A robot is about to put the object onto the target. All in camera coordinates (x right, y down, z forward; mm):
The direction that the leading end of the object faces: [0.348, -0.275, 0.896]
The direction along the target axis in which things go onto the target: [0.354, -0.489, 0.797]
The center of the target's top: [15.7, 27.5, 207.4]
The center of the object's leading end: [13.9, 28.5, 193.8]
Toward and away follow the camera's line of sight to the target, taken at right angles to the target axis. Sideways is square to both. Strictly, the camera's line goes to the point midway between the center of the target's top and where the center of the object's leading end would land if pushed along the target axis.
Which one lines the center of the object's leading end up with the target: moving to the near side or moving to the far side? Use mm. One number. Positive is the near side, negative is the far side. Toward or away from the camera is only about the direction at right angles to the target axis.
-6.7
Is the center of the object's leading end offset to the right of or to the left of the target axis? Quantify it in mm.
0.5 mm right
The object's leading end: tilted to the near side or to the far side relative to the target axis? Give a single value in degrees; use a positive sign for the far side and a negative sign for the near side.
+13
